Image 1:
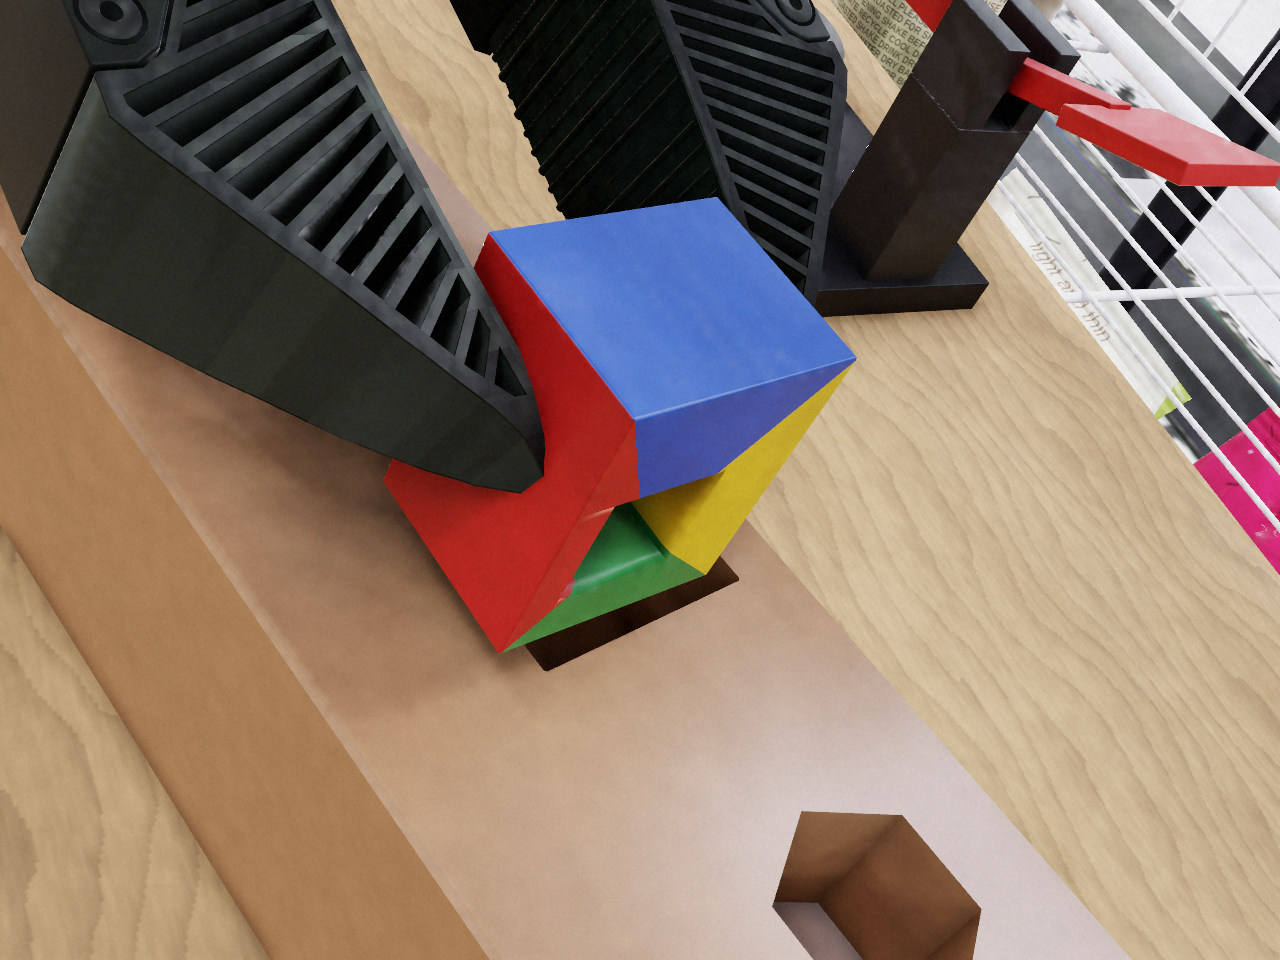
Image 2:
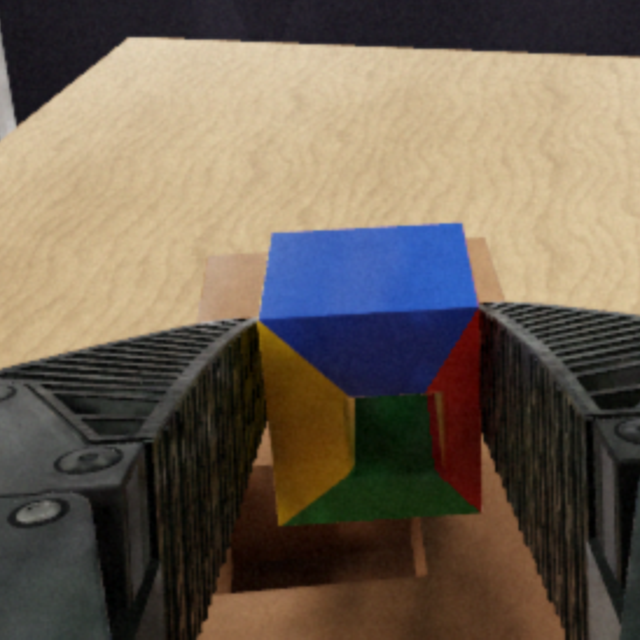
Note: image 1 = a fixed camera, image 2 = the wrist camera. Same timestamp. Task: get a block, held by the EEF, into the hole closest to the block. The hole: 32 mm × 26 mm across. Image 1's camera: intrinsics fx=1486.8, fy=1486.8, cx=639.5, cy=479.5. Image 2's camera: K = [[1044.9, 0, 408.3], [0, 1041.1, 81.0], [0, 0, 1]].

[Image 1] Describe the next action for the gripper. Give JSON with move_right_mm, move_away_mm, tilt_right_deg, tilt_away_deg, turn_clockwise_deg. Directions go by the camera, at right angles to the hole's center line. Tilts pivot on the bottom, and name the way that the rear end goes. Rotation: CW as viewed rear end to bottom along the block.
{"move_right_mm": 4.1, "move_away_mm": 9.4, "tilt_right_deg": -2, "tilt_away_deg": 0, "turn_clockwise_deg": -3}
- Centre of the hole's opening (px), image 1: (582, 542)
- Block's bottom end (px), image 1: (548, 529)
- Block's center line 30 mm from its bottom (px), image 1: (655, 340)
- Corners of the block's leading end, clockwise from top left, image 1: (380, 480), (591, 423), (706, 575), (498, 655)
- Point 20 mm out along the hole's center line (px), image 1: (643, 429)
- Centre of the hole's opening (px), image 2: (318, 518)
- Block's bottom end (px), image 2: (379, 464)
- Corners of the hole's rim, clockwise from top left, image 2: (221, 468), (410, 452), (427, 575), (209, 595)
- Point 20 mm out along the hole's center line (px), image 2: (310, 417)
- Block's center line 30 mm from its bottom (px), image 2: (369, 301)
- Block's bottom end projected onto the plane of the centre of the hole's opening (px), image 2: (381, 506)
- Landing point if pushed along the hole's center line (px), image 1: (524, 576)
